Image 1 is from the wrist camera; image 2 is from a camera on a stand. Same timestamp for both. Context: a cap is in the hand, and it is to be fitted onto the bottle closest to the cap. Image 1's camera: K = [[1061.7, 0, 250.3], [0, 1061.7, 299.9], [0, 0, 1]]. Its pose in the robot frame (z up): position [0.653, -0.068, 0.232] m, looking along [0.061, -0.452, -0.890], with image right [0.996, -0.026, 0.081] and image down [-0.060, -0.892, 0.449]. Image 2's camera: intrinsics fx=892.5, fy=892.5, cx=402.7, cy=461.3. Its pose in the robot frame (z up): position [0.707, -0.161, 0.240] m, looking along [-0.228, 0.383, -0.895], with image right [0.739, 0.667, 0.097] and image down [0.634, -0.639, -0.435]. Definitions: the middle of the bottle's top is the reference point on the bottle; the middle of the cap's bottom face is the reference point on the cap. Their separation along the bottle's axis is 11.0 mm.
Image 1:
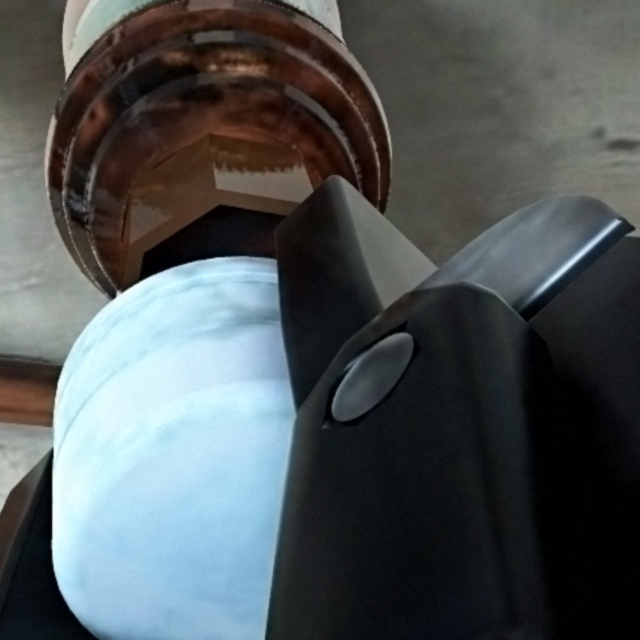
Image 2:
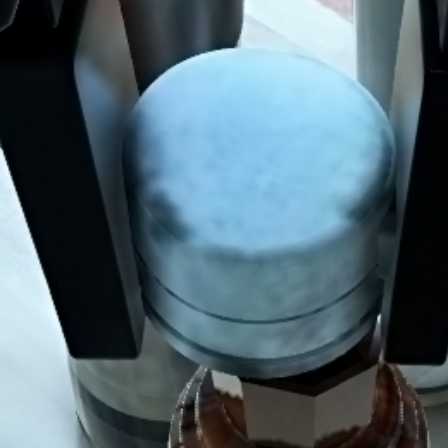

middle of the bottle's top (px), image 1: [241, 309]
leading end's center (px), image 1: [230, 407]
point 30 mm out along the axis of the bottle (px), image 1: [274, 509]
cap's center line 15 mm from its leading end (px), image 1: [252, 519]
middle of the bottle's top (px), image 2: [299, 315]
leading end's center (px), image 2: [265, 270]
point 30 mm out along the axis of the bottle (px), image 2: [296, 141]
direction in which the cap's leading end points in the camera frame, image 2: [-0.11, 0.40, 0.91]
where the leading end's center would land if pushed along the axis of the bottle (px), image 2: [268, 323]
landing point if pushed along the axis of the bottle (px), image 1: [223, 345]
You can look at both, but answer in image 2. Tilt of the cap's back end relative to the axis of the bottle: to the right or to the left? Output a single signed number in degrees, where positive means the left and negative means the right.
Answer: -1
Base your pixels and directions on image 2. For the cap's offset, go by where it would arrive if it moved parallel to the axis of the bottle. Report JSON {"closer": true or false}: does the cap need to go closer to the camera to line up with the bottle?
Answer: {"closer": false}
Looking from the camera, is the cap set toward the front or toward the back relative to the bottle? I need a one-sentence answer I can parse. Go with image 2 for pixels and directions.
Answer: It is set toward the front.
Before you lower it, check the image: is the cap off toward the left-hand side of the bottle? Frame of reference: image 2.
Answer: Yes
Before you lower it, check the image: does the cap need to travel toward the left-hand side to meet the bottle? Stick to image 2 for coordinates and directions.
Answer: No
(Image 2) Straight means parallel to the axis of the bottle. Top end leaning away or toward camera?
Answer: toward
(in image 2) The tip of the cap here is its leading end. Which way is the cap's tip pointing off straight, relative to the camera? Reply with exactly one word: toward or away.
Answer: away
